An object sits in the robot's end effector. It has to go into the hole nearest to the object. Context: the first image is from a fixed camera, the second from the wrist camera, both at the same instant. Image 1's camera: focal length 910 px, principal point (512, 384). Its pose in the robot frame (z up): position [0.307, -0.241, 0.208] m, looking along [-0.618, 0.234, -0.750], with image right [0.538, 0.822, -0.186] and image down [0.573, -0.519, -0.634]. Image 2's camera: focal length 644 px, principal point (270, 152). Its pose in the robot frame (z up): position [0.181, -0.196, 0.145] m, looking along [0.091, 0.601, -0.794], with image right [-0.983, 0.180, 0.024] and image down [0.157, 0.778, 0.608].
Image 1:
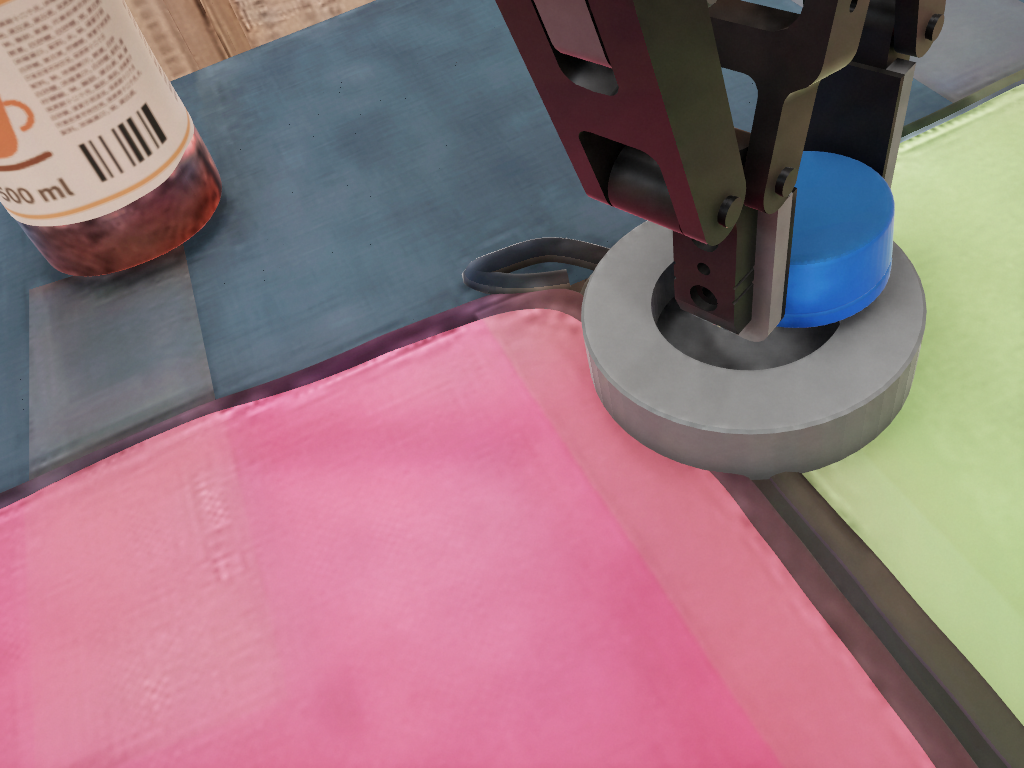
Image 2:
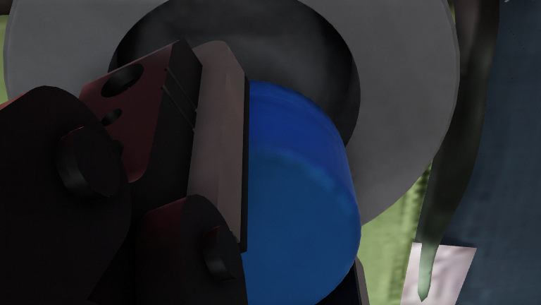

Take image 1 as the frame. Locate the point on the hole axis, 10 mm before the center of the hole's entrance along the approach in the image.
(746, 266)
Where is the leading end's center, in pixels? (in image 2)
(234, 174)
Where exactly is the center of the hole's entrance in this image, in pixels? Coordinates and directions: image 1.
(746, 298)
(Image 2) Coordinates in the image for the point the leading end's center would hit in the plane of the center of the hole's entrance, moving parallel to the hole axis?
(235, 164)
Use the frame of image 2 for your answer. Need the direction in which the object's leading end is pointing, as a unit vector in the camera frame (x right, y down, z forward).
[-0.08, -0.60, 0.80]
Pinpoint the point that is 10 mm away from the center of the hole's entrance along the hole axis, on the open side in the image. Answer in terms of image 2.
(233, 140)
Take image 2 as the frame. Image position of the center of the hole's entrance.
(234, 106)
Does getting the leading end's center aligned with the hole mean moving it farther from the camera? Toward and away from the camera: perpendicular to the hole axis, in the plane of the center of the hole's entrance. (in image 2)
no
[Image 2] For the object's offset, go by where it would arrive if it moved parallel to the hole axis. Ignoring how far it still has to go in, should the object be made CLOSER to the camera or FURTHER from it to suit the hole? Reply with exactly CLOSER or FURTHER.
CLOSER
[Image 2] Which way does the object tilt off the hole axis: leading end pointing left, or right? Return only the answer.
left
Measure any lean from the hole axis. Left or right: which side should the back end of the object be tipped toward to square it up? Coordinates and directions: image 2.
Left
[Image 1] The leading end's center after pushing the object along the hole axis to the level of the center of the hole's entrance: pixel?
(794, 277)
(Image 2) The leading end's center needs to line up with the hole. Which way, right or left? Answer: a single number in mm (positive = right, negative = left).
-0.4
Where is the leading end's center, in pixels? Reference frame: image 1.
(795, 269)
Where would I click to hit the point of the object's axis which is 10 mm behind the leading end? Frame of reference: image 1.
(795, 234)
